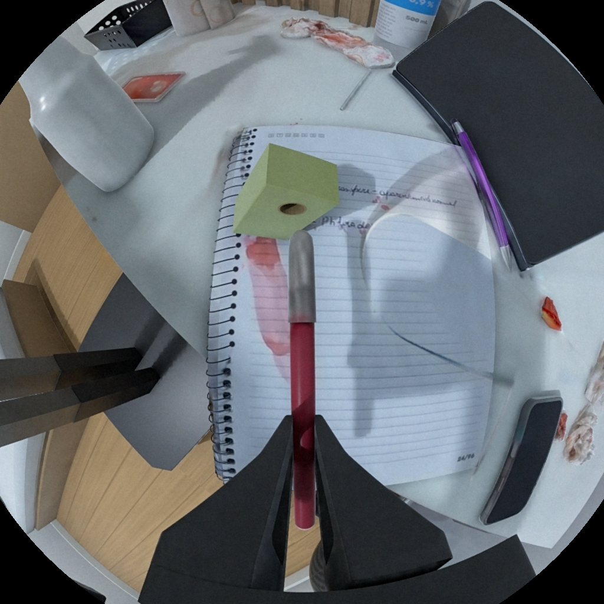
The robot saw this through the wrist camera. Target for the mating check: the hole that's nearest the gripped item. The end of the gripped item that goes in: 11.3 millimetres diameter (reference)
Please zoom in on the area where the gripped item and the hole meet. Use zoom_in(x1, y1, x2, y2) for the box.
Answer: zoom_in(190, 170, 370, 350)
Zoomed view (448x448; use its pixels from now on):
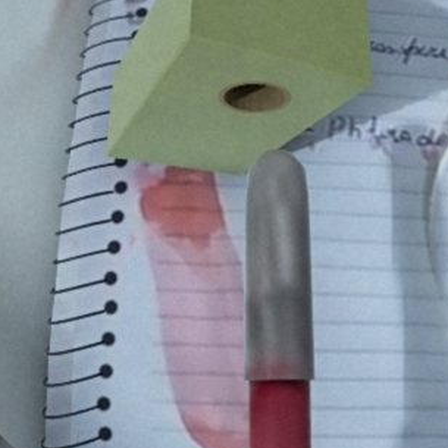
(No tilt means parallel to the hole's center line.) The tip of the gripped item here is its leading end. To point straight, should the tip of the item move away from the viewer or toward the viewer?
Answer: toward
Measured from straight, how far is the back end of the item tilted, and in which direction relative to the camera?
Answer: 2°, toward the camera
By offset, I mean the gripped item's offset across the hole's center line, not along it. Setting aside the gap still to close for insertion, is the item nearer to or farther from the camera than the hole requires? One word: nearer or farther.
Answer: nearer
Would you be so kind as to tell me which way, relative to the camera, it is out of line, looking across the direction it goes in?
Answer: Toward the camera
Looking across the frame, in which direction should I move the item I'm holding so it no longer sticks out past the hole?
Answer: To the left.
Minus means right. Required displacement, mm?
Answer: 4.2 mm
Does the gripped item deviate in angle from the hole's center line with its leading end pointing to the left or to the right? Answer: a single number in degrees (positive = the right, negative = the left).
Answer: -1
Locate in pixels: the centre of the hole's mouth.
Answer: (254, 98)
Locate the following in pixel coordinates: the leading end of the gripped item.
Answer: (276, 153)
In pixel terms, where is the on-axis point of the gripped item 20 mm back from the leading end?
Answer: (278, 260)
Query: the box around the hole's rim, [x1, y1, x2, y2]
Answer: [223, 83, 286, 111]
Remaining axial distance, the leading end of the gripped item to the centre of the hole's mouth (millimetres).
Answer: 13.9 mm
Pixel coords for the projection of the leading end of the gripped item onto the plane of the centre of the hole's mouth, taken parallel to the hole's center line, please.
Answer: (276, 85)
